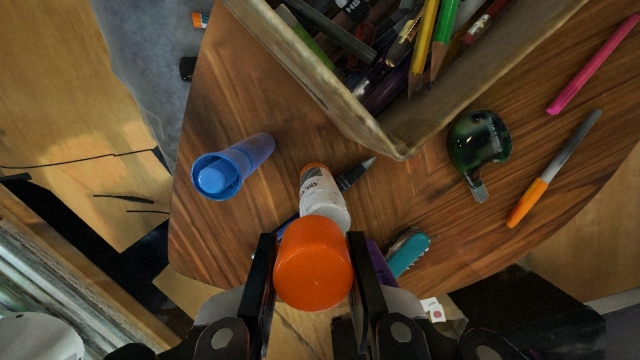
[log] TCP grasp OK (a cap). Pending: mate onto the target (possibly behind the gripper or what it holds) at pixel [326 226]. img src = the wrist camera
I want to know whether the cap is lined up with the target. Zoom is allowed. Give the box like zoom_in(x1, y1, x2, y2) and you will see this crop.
zoom_in(220, 140, 370, 290)
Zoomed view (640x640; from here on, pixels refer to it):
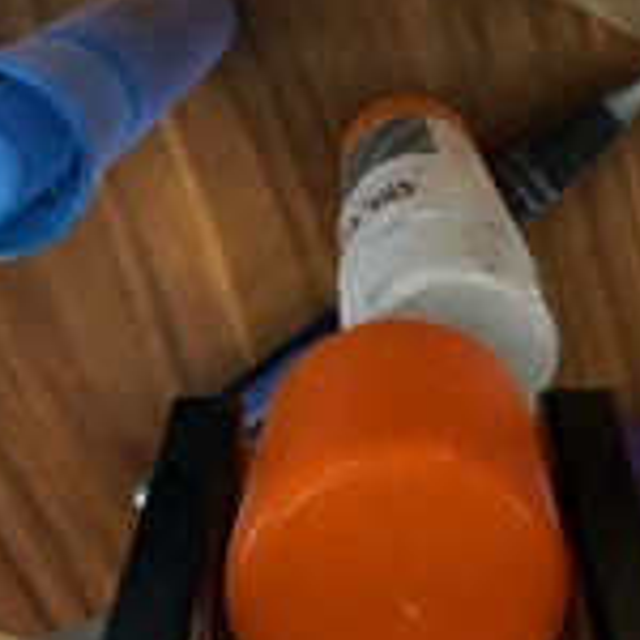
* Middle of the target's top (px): [454, 367]
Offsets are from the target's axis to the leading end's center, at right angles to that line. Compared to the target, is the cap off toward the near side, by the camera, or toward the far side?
Toward the far side, 1.1 mm.
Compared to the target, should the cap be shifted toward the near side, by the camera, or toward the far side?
Toward the near side, 1.1 mm.
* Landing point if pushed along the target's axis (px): [392, 388]
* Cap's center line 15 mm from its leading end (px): [402, 526]
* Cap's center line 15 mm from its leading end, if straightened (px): [408, 529]
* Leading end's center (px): [398, 441]
